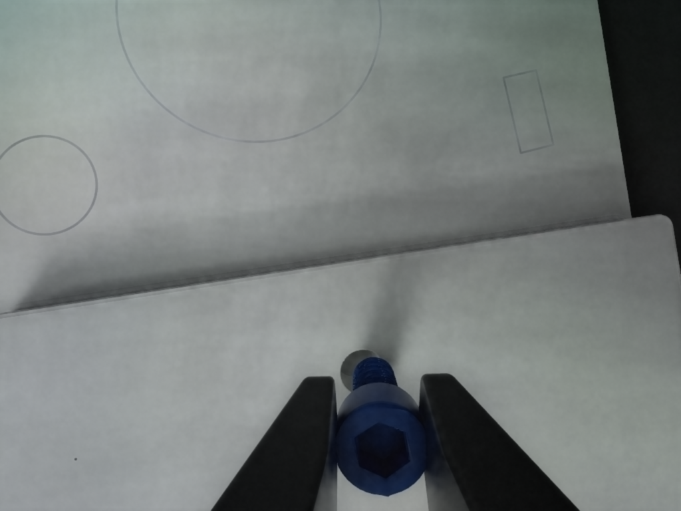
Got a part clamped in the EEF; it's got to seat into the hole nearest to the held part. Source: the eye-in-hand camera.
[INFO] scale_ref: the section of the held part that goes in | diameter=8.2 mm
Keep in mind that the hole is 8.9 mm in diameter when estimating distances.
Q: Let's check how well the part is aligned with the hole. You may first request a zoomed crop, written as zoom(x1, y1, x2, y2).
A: zoom(300, 330, 430, 460)
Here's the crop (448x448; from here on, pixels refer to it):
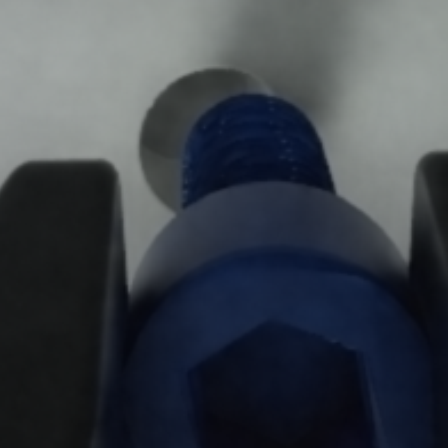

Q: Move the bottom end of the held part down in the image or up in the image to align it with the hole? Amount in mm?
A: 0.1 mm up

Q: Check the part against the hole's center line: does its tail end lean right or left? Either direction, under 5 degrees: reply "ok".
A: left

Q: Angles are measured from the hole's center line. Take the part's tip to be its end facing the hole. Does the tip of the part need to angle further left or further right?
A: Further left

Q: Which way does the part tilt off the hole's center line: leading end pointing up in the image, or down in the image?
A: up

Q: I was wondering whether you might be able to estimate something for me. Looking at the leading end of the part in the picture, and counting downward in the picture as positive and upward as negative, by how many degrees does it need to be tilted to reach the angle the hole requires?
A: +4°
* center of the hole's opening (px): [215, 145]
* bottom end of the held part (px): [253, 160]
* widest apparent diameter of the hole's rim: 153 px
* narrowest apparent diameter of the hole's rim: 146 px
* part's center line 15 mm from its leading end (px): [264, 266]
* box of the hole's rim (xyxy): [140, 69, 289, 221]
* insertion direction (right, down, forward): [-0.10, 0.03, 0.99]
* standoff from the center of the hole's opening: 3.3 mm
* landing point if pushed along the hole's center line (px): [243, 146]
